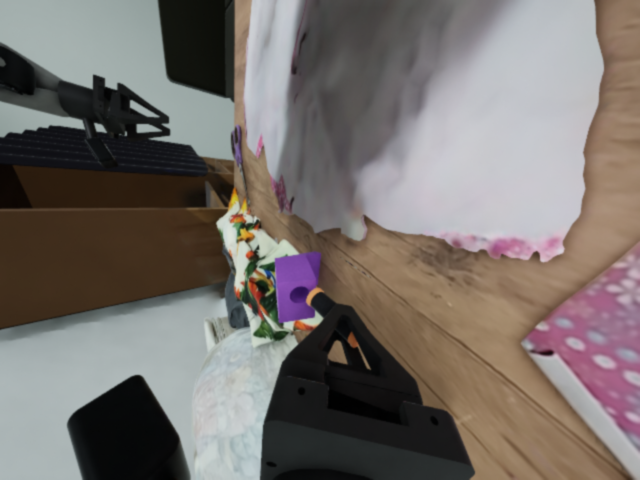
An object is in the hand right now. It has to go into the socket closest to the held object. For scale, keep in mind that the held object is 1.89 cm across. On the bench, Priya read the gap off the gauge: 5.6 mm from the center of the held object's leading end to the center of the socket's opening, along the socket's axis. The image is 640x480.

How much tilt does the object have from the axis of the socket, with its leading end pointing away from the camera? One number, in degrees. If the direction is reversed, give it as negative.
-15
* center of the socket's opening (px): [299, 295]
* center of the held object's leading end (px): [313, 295]
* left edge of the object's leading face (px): [306, 302]
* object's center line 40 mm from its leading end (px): [344, 323]
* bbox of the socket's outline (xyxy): [289, 286, 309, 303]
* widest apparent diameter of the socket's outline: 20 px
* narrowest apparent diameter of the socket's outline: 16 px
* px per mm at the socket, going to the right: 1.0
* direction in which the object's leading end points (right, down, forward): [-0.67, -0.39, 0.63]
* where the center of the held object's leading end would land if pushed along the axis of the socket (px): [312, 292]
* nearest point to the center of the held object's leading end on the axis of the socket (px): [300, 298]
